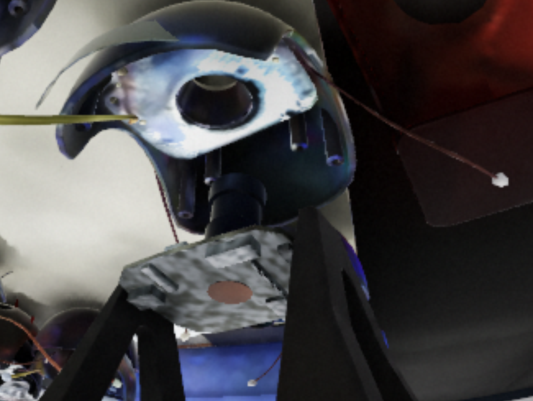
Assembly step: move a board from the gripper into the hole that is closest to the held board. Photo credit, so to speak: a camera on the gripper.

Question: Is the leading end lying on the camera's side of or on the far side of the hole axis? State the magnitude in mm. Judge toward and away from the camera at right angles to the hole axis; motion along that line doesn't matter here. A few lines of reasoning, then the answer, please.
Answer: Leading end at (238, 191), hole at (213, 103)
Gap along the axis ≈ 27.2 mm
Pushed straight in, it lands at (238, 121)
Its miss has a component of 16.8 px away from the camera
Scale that way ≈ 2.17 px/mm
Offset = 16.8 / 2.17 = 7.7 mm
Answer: 7.7 mm to the far side

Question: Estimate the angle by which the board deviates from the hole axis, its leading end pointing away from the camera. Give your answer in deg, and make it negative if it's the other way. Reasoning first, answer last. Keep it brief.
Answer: Leading end at (238, 191)
30 mm back along its center line: (230, 280)
If it were straight, that would be at (236, 288)
The difference has a component of 6.4 px towards the camera
At about 1.54 px/mm, that's 6.4 / 1.54 = 4.2 mm
Its tail end leans asin(4.2 / 30) = 8° that way, so its leading end points away from the camera
Answer: 8

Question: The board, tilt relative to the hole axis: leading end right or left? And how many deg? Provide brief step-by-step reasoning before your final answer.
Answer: Leading end at (238, 191)
30 mm back along its center line: (230, 280)
If it were straight, that would be at (236, 288)
The difference has a component of 6.8 px left
At about 3.95 px/mm, that's 6.8 / 3.95 = 1.7 mm
Its tail end leans asin(1.7 / 30) = 3° that way, so its leading end points right
Answer: 3° right

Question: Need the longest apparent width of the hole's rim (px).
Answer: 77

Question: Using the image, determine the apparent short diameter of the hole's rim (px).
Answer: 54

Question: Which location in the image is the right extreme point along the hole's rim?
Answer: (252, 104)

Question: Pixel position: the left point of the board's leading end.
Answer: (210, 189)

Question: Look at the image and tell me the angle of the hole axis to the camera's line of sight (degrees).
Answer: 46

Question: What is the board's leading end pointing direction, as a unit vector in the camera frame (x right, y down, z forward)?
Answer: [0.09, -0.75, 0.65]

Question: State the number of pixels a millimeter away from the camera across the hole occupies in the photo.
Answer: 2.3

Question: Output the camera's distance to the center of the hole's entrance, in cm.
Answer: 15.0 cm
